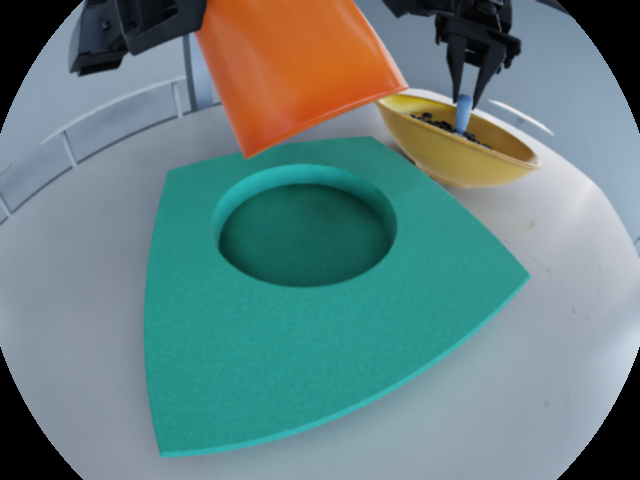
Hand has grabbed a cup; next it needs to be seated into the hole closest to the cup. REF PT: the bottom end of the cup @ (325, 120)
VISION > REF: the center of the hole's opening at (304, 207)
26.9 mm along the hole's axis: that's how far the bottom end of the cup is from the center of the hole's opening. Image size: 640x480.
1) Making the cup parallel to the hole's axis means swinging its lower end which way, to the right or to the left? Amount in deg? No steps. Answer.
27 degrees left
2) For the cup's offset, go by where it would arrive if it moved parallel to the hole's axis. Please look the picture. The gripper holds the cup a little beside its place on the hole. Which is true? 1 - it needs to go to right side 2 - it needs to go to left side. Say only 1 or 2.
2
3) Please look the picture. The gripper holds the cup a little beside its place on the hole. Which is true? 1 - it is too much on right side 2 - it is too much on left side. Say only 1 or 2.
1
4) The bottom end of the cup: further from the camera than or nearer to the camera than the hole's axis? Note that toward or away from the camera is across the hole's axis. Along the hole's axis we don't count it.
Further
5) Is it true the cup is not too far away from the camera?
No
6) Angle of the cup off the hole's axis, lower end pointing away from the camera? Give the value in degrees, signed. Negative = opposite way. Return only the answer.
-18
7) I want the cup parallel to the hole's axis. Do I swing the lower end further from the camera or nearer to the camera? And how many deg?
18 degrees further
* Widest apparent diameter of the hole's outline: 185 px
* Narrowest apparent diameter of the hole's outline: 122 px
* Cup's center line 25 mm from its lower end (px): (298, 67)
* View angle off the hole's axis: 52 degrees
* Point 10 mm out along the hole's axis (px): (304, 184)
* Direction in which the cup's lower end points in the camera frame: [0.42, 0.80, 0.43]
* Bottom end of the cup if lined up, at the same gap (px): (304, 139)
